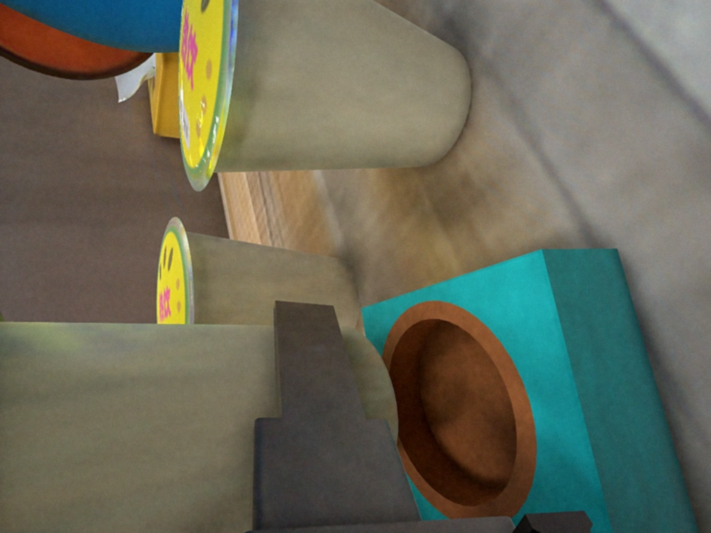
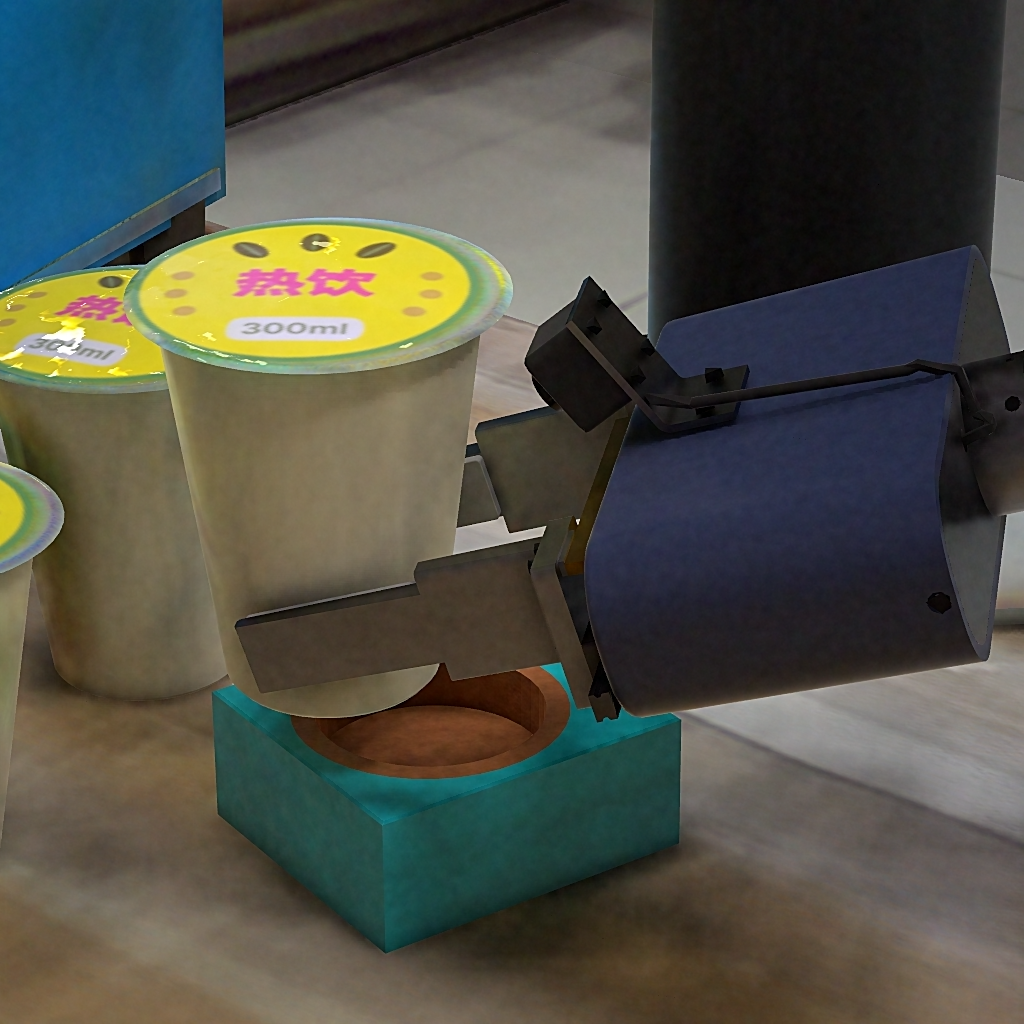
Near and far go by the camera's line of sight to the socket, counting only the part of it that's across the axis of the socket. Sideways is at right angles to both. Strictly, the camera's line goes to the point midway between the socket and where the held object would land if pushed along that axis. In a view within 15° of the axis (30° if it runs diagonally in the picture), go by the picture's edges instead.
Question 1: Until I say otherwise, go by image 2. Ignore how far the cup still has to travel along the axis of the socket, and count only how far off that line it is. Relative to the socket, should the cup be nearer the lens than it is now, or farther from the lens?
Farther

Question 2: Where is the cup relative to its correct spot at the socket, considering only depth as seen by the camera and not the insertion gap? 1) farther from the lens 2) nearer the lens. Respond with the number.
2

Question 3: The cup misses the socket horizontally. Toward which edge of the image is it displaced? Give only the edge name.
left
